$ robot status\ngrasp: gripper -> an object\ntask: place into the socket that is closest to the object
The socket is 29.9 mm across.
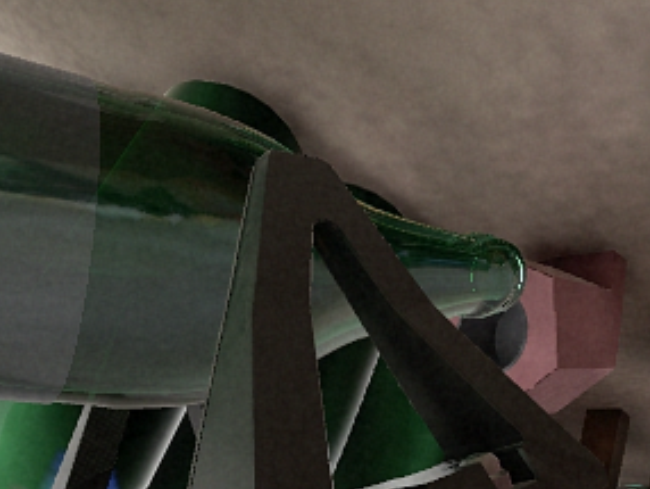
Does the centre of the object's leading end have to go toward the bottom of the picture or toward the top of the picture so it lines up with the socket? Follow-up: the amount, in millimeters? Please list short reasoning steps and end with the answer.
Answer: Leading end at [497, 275], socket at [490, 332]
Gap along the axis ≈ 3.6 mm
Pushed straight in, it lands at [503, 276]
Its miss has a component of 57.3 px toward the top of the picture
Scale that way ≈ 2.77 px/mm
Offset = 57.3 / 2.77 = 20.7 mm
Final answer: down, 20.7 mm
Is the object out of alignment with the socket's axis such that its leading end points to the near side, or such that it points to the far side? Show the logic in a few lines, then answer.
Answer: If it were straight, the object would be seen about 38° from end-on
It's seen about 34° from end-on
Its back end leans 38 - 34 = 4° to the near side, so its leading end points to the far side
Final answer: far side
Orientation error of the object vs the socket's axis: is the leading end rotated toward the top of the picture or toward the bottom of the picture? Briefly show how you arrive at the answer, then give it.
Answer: Leading end at [497, 275]
50 mm back along its center line: [402, 273]
If it were straight, that would be at [397, 250]
The difference has a component of 21.9 px toward the bottom of the picture
At about 3.37 px/mm, that's 21.9 / 3.37 = 6.5 mm
Its back end leans asin(6.5 / 50) = 7° that way, so its leading end points toward the top of the picture
Final answer: up
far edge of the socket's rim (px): [459, 325]
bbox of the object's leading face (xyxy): [468, 239, 528, 311]
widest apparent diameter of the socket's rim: 83 px
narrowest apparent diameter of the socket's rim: 65 px
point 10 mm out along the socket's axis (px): [472, 330]
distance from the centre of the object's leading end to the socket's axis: 20.7 mm
